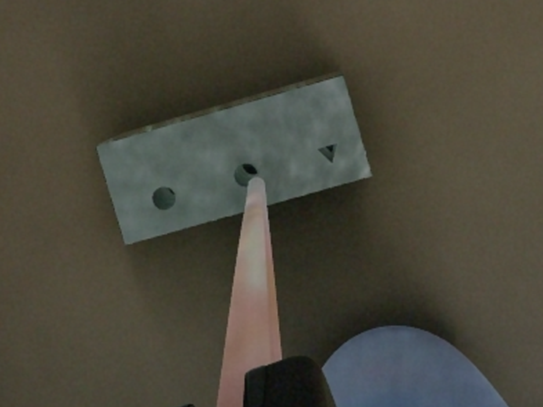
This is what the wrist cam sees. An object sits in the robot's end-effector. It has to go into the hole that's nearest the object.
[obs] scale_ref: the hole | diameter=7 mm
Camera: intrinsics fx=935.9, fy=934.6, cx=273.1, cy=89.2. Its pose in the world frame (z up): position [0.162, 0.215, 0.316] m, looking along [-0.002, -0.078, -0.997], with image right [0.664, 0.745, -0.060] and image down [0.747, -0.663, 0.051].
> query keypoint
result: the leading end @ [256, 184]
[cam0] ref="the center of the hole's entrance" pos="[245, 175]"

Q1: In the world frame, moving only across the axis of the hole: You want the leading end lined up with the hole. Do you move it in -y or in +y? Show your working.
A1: Move right ≈ -3.8 mm, along [0.67, 0.75, 0.00]
Move down in the image ≈ -1.6 mm, along [0.75, -0.67, 0.00]
y: -3.8 × 0.75 + -1.6 × -0.67 = -1.8 mm
=> -y

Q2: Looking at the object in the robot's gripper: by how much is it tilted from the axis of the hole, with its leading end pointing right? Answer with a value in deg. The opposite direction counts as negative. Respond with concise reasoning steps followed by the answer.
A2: Leading end at [256, 184]
50 mm back along its center line: [256, 213]
If it were straight, that would be at [239, 216]
The difference has a component of 16.0 px right
At about 4.23 px/mm, that's 16.0 / 4.23 = 3.8 mm
Its tail end leans asin(3.8 / 50) = 4° that way, so its leading end points left
=> -4

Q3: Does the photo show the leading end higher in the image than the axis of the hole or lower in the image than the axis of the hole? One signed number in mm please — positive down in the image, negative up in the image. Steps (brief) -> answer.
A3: Leading end at [256, 184], hole at [245, 175]
Gap along the axis ≈ 7.3 mm
Pushed straight in, it lands at [258, 180]
Its miss has a component of 5.3 px down in the image
Scale that way ≈ 3.34 px/mm
Offset = 5.3 / 3.34 = 1.6 mm
=> 1.6

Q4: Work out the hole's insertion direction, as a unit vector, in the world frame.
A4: [0.00, 0.00, -1.00]

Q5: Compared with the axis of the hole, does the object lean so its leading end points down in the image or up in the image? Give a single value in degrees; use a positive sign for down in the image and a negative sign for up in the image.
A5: 1

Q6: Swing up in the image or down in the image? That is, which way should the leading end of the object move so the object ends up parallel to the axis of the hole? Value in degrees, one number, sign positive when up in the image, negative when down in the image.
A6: 1

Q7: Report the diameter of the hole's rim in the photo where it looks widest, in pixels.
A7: 24

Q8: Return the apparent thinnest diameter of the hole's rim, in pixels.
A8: 23

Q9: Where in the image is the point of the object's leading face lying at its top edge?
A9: [256, 176]

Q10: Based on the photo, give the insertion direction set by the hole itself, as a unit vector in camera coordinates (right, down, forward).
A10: [0.06, -0.05, 1.00]

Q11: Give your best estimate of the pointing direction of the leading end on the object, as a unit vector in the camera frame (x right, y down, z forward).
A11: [-0.02, -0.04, 1.00]
